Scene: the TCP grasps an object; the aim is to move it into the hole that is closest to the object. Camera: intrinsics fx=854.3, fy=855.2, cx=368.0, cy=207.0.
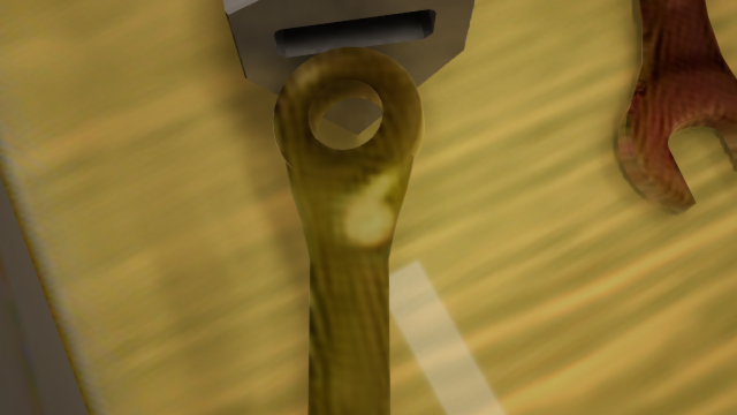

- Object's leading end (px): (348, 54)
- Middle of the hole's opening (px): (355, 34)
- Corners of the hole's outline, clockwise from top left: (272, 30), (436, 8), (432, 37), (278, 58)
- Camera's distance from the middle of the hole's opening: 13.2 cm
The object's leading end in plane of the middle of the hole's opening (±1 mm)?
Yes
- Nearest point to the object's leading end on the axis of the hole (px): (355, 36)
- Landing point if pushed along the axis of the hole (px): (348, 52)
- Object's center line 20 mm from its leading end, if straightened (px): (368, 173)
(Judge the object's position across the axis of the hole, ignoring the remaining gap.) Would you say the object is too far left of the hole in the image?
Yes
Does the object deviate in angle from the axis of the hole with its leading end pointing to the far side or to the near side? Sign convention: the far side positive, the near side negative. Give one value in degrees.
0
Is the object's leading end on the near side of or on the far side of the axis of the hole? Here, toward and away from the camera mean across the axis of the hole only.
Far side
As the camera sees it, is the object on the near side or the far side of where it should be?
the far side
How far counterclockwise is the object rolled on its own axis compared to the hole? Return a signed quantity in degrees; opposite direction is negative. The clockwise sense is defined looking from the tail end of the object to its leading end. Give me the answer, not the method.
+9
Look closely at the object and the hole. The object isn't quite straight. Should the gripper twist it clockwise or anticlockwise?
clockwise
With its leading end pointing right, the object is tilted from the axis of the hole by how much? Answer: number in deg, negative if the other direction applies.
+8
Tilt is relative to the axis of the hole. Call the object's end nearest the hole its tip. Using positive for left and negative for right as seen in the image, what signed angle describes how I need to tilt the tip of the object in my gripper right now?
8°
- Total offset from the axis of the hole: 5.7 mm
